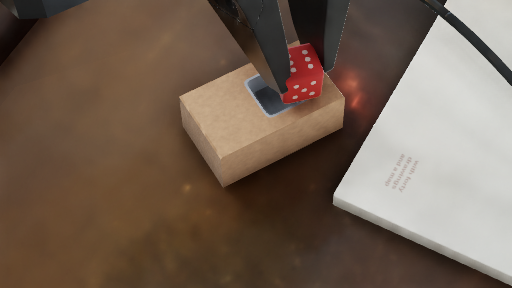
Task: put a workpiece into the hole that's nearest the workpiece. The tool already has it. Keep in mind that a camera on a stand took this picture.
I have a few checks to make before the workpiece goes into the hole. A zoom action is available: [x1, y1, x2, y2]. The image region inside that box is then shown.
[180, 0, 370, 190]
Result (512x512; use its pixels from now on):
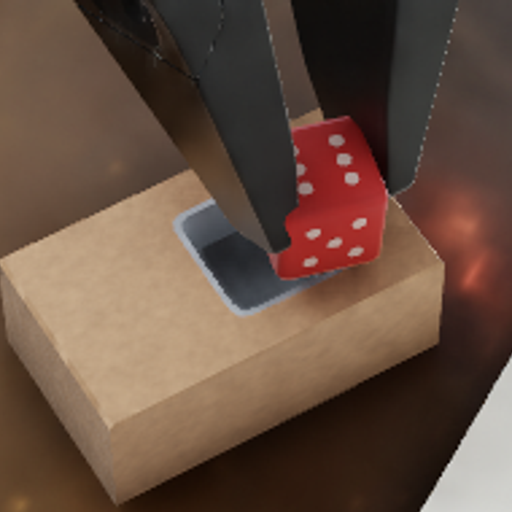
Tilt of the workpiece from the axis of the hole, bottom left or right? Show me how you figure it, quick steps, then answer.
Bottom at (313, 231)
10 mm back along its center line: (318, 184)
If it were straight, that would be at (314, 184)
The difference has a component of 4.2 px right
At about 8.03 px/mm, that's 4.2 / 8.03 = 0.5 mm
Its back end leans asin(0.5 / 10) = 3° that way, so its bottom points left
Answer: Left
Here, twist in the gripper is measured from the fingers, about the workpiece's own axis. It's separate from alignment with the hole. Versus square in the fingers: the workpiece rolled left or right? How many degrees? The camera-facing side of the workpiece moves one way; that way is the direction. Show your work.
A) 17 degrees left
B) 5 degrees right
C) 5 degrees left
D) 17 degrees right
Across its bottom, its midline runs from (261, 243) to (365, 219)
Square in the fingers, that would run from (268, 255) to (358, 207)
So it's rolled about 17° left
Answer: A
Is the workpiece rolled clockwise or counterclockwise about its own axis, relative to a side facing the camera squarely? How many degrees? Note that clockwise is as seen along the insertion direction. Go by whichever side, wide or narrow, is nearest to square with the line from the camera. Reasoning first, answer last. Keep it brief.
Across its bottom, its midline runs from (261, 243) to (365, 219)
Square to the camera, that would run from (258, 225) to (368, 237)
So it's rolled about 23° counterclockwise
Answer: 23 degrees counterclockwise
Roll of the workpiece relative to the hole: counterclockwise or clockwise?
Clockwise
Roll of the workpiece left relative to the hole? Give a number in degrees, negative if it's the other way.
13
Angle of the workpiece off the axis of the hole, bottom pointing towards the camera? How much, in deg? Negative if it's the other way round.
0
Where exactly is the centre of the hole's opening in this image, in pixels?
(263, 240)
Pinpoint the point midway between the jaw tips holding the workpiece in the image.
(326, 203)
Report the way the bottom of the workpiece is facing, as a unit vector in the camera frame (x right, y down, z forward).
[-0.03, 0.54, 0.84]
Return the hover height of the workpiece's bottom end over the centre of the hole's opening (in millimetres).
1.3
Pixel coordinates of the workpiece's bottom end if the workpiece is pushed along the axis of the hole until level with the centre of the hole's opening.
(313, 237)
